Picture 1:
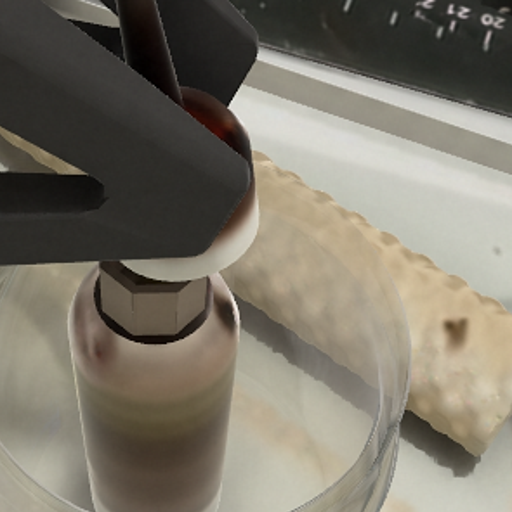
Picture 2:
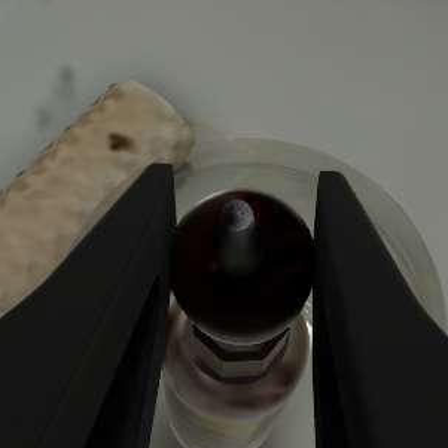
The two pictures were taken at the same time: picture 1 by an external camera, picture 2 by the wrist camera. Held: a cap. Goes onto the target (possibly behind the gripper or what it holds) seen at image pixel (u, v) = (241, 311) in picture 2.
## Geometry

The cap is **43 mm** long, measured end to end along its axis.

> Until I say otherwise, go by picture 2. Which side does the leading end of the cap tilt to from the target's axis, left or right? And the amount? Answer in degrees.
right, 2 degrees

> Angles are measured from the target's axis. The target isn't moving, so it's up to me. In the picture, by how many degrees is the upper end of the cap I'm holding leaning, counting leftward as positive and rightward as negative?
2°

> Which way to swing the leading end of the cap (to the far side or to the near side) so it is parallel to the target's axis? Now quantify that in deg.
near side, 11 degrees

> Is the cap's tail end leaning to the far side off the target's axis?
no

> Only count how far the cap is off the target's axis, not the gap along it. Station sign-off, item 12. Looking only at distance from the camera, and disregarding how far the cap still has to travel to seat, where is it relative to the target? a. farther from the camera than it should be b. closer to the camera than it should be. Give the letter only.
a

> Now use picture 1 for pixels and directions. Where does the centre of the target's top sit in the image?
(153, 249)

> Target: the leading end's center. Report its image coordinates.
(184, 228)

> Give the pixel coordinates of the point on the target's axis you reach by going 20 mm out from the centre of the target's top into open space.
(155, 147)

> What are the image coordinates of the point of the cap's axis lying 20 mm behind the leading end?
(159, 112)

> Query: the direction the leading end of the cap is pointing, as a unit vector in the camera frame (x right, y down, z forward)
[0.11, 0.54, 0.84]

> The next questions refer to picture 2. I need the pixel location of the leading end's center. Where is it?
(243, 275)

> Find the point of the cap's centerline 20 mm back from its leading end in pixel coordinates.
(240, 252)

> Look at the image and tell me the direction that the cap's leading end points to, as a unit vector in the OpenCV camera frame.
[0.00, 0.40, 0.92]

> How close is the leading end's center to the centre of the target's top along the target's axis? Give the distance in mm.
5.0 mm

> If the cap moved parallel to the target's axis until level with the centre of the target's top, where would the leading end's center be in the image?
(241, 285)

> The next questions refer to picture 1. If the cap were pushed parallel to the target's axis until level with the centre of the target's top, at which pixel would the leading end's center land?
(182, 251)
